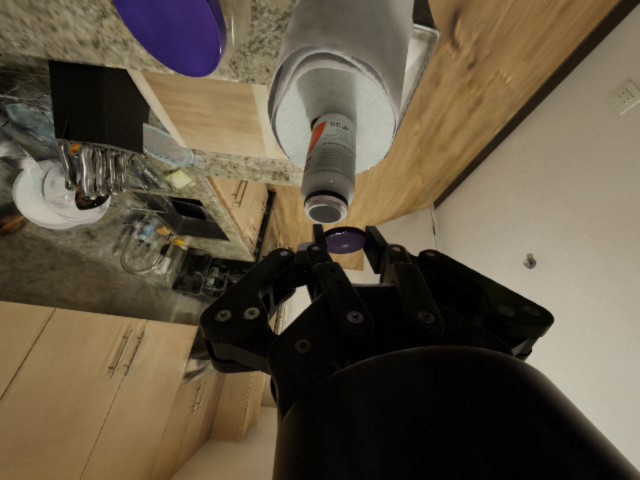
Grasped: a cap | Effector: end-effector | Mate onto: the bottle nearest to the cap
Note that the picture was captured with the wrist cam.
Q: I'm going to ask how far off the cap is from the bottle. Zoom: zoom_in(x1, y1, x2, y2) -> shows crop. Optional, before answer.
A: zoom_in(270, 170, 400, 300)
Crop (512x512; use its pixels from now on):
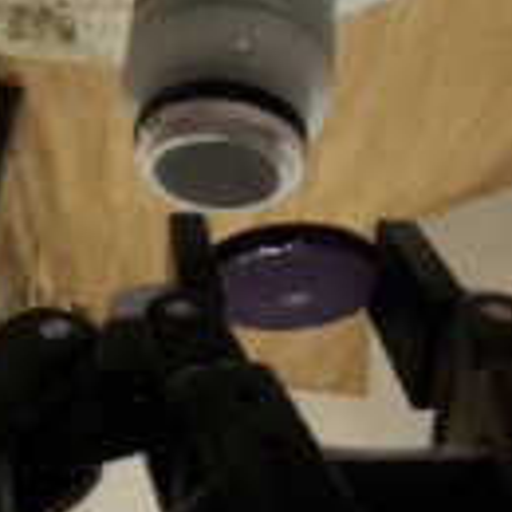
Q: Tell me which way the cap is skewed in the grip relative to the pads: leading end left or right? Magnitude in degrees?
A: Hard to tell from this view: probably between 16.0 degrees left and 23.0 degrees right. I'd look again from closer, or from another side.
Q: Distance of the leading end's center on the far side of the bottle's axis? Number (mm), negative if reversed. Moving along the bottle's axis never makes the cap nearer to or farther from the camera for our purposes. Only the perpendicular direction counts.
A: -2.1
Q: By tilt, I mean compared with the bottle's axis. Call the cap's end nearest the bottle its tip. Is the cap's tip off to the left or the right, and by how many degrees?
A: The left, 7.1°
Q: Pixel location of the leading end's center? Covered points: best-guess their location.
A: (287, 271)
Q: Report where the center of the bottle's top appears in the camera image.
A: (216, 178)
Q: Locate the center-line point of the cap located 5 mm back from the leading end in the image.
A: (289, 292)
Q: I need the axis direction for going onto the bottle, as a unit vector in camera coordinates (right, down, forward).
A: [0.10, -0.90, 0.43]
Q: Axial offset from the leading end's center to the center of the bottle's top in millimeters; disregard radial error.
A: 22.3 mm
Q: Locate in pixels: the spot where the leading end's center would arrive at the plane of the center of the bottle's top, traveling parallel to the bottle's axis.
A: (293, 179)
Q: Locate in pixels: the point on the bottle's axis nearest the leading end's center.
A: (206, 268)
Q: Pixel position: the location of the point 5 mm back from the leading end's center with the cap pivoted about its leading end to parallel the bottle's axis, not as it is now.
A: (286, 293)
